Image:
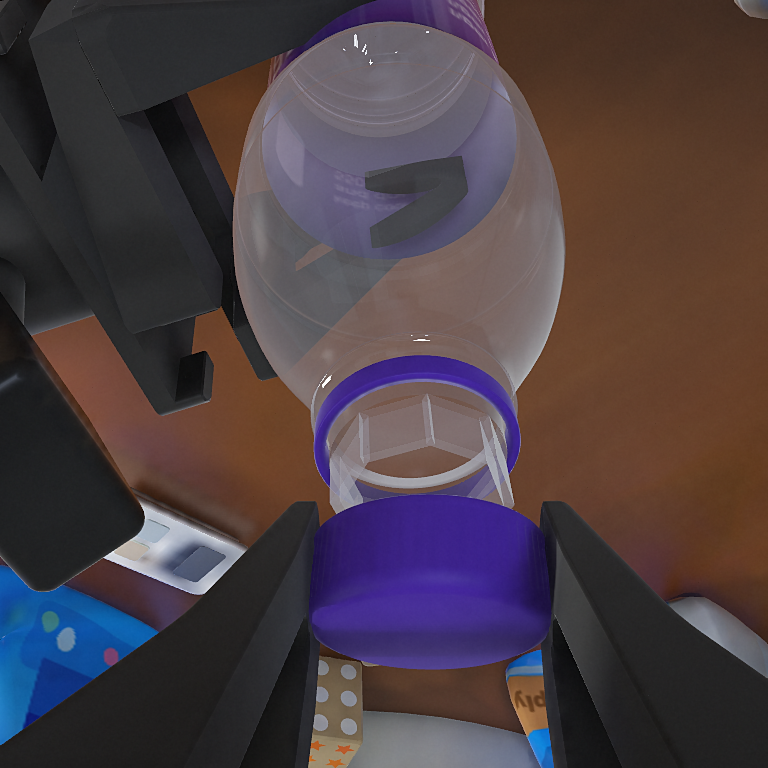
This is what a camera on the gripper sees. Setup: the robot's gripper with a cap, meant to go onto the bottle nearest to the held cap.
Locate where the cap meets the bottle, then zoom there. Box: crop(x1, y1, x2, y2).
crop(270, 310, 640, 680)
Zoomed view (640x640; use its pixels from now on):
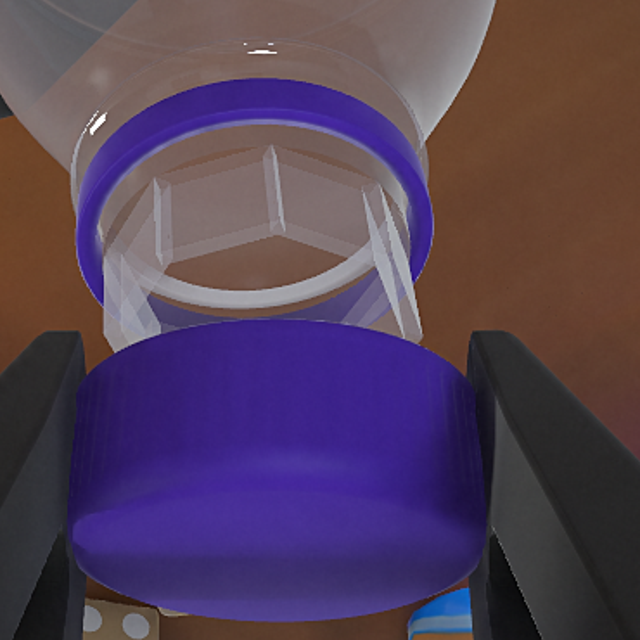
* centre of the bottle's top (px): [264, 336]
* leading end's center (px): [274, 410]
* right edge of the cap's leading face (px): [476, 408]
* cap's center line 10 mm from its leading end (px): [275, 542]
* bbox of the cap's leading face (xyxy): [74, 316, 476, 486]
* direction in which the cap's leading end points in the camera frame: [0.02, -0.82, 0.57]
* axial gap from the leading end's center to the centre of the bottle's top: 6 mm
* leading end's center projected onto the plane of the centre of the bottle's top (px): [268, 345]
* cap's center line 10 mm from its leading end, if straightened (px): [284, 526]
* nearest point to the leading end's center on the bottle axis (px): [270, 401]
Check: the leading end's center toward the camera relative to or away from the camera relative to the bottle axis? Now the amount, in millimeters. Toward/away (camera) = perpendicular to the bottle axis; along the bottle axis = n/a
away, 1 mm
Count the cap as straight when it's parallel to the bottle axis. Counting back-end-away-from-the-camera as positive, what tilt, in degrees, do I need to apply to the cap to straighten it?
-13.5 degrees
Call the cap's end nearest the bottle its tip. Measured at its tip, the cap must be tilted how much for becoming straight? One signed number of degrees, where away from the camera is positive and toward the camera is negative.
+13.5°
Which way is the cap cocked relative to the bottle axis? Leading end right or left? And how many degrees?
right, 4.4°
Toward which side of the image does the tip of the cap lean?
Right
